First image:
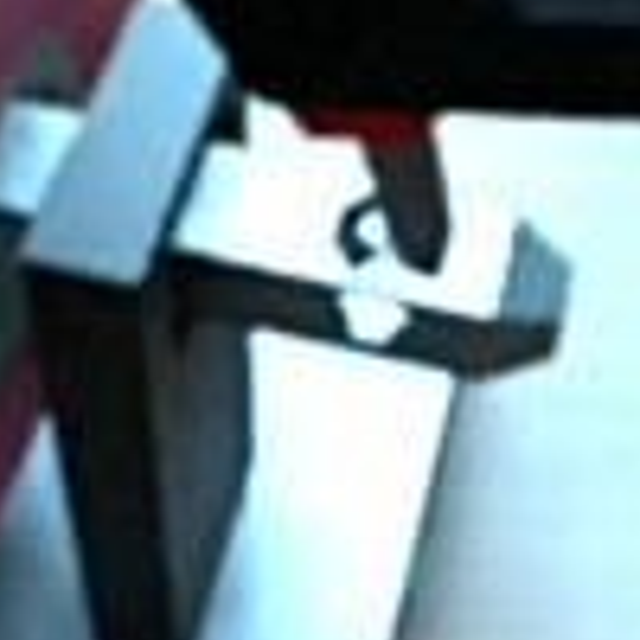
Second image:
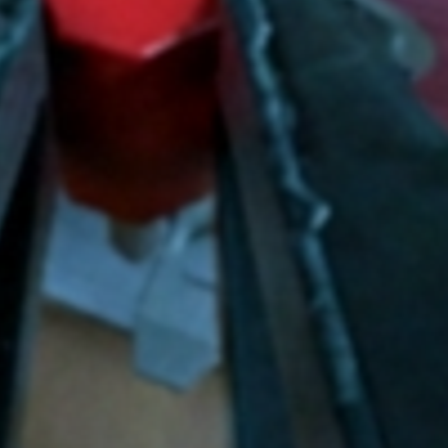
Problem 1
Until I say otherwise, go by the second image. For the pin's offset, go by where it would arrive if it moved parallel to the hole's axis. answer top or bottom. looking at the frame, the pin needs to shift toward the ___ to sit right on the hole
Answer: top
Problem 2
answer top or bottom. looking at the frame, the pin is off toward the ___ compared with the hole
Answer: bottom
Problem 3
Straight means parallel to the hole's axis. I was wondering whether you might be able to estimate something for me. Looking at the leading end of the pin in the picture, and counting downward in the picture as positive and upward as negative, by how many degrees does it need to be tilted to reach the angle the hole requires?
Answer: -11°
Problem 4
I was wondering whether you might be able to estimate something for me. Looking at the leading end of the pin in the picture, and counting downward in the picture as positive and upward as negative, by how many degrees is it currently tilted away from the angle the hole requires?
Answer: +11°
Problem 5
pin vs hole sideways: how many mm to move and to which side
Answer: 9 mm, right
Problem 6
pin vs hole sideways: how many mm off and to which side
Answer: 9 mm, left
